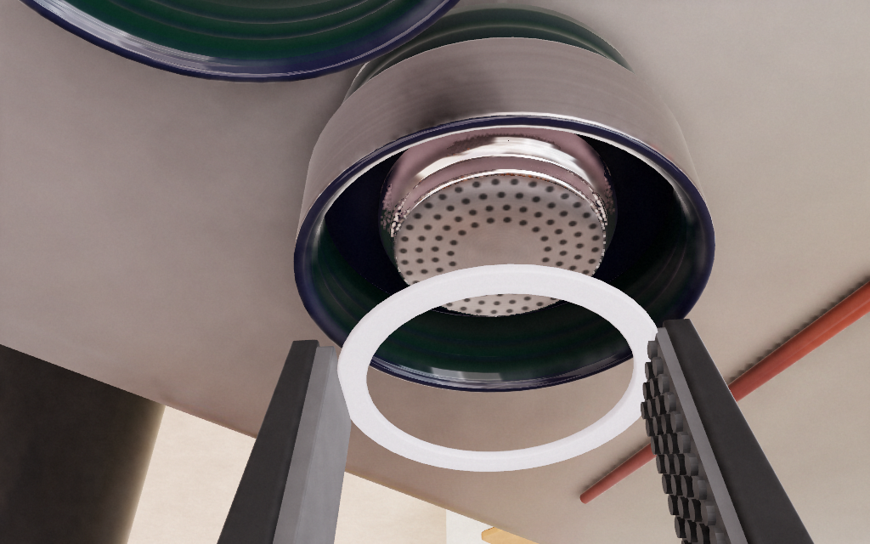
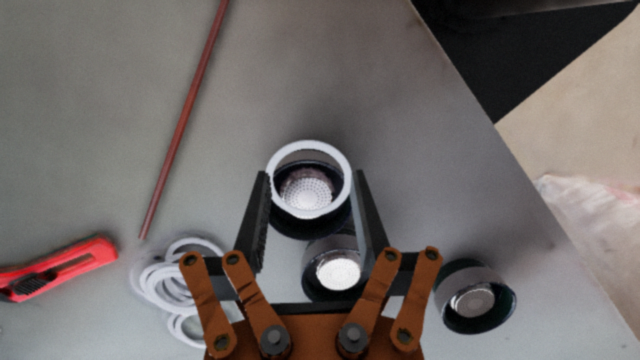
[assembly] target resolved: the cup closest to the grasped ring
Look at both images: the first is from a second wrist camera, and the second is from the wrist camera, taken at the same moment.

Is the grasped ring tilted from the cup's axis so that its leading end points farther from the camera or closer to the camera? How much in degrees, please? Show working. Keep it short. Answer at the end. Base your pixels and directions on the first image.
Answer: If it were straight, the grasped ring would be seen about 58° from end-on
It's seen about 53° from end-on
Its tail end leans 58 - 53 = 5° closer to the camera, so its leading end points farther from the camera
Answer: farther, 5°
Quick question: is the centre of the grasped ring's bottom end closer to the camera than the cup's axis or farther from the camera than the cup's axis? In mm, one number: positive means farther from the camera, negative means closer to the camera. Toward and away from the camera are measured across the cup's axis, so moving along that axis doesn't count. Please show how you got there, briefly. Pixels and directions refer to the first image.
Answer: The first image: leading end at x=499, y=378, cup at x=500, y=284
The second image: leading end at x=308, y=180, cup at x=307, y=203
Let g be the gap along the axis, d the offset away from the first image's camera, and s the offset to the right in the first image
s ≈ -1.5 mm
In the first image it looks 17.1 mm out along the axis: 0.77 g + 0.64 d + 0.01 s = 17.1
In the second image it looks -15.6 mm out along the axis: 0.5 g - 0.87 d + 0.02 s = -15.6
Solving: g = 5.0 mm, d = 20.8 mm
Answer: 20.8
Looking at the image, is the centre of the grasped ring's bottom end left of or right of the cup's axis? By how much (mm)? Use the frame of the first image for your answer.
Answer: left, 1.5 mm
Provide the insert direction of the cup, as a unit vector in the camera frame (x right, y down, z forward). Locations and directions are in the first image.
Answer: [0.00, -0.76, 0.65]
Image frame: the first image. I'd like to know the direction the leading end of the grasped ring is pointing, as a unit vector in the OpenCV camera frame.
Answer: [-0.02, -0.70, 0.71]
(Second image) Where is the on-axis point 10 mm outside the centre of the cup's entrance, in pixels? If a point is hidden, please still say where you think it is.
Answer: x=307, y=210
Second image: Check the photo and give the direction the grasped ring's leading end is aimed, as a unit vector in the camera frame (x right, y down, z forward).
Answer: [-0.02, -0.50, 0.87]
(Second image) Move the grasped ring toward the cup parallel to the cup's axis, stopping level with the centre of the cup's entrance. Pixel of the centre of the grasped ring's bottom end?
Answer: x=308, y=177
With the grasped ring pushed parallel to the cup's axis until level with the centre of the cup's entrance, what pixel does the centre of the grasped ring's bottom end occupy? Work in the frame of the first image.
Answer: x=497, y=356
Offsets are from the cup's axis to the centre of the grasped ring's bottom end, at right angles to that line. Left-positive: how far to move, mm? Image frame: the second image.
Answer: 1.1 mm
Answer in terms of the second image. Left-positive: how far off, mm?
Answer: -1.1 mm
